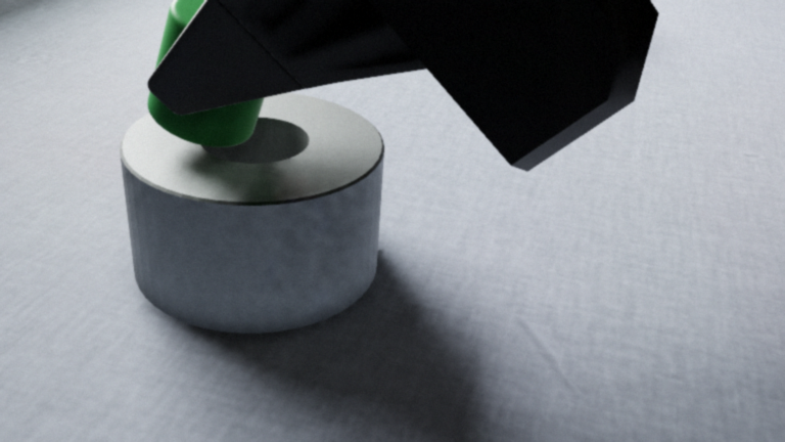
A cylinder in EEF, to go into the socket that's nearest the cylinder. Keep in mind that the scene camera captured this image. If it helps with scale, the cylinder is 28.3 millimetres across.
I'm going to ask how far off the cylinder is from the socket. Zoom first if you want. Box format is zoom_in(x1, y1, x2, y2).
zoom_in(0, 0, 420, 420)
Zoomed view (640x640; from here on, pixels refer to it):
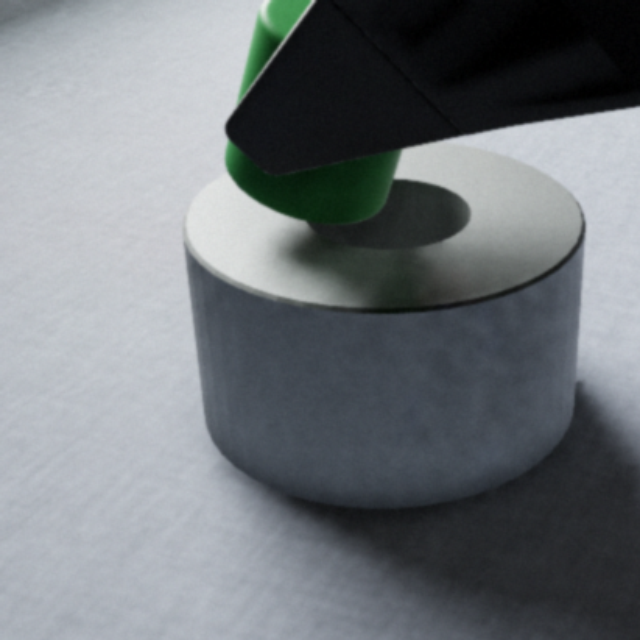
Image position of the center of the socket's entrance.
(388, 212)
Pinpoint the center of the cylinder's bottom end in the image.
(306, 180)
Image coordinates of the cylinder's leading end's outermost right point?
(385, 198)
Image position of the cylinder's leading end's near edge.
(302, 224)
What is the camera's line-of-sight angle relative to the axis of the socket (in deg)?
64.7°
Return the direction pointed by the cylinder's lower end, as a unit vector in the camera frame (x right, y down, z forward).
[-0.36, 0.76, 0.53]
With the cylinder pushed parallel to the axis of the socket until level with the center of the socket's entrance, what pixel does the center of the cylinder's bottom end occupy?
(308, 213)
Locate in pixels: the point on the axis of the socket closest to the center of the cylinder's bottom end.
(388, 178)
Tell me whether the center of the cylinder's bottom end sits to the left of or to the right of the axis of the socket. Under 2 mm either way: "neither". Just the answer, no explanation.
Left
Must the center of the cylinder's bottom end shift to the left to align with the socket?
No
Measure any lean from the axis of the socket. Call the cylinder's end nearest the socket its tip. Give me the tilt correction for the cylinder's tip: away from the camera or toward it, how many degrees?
Toward the camera, 7.3°
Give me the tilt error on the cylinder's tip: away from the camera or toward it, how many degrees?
Away from the camera, 7.3°
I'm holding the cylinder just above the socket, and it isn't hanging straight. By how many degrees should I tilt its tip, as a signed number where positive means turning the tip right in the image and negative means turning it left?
16.4°
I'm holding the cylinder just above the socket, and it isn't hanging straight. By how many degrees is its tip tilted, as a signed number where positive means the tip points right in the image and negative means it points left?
-16.4°
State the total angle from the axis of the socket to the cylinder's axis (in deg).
17.9°
